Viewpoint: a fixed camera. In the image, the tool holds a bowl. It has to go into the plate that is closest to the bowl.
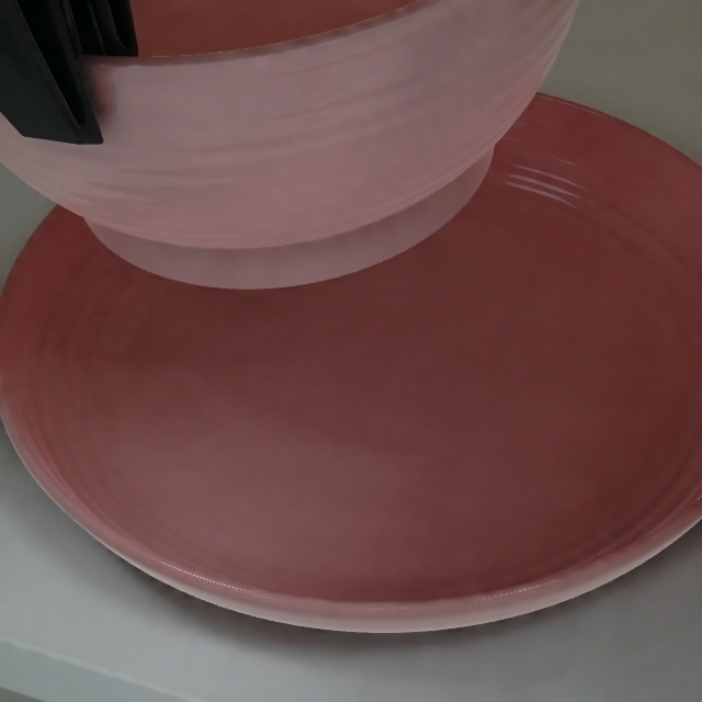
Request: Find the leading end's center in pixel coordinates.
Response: (284, 155)
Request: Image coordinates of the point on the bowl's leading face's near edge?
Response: (288, 289)
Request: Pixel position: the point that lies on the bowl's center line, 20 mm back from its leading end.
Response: (271, 79)
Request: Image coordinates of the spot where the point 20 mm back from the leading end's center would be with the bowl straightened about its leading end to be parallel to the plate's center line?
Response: (279, 79)
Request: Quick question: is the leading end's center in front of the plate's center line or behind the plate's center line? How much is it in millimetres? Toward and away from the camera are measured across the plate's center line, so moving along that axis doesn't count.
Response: 25.9 mm behind
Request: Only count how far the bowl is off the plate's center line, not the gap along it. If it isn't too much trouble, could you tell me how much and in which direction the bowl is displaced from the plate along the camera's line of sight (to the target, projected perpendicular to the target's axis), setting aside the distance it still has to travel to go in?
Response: 25.9 mm away from the camera
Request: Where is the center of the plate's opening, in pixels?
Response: (390, 307)
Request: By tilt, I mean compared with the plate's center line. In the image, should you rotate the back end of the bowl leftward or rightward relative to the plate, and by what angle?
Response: Rightward, 5°
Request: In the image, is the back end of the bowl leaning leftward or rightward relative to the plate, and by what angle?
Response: Leftward, 5°
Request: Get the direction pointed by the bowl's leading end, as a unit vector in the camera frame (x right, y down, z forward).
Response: [0.12, 0.74, 0.66]
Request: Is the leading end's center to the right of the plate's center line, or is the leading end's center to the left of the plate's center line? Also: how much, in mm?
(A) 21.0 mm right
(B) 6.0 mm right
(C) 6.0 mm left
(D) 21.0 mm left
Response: D
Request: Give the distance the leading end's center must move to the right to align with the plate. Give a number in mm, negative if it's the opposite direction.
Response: 21.0
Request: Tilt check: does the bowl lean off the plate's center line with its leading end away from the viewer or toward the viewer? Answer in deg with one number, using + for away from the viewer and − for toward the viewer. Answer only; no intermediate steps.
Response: -1
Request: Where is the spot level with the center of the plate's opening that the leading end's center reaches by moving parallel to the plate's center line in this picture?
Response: (290, 236)
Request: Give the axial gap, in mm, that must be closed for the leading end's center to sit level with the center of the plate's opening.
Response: 22.7 mm
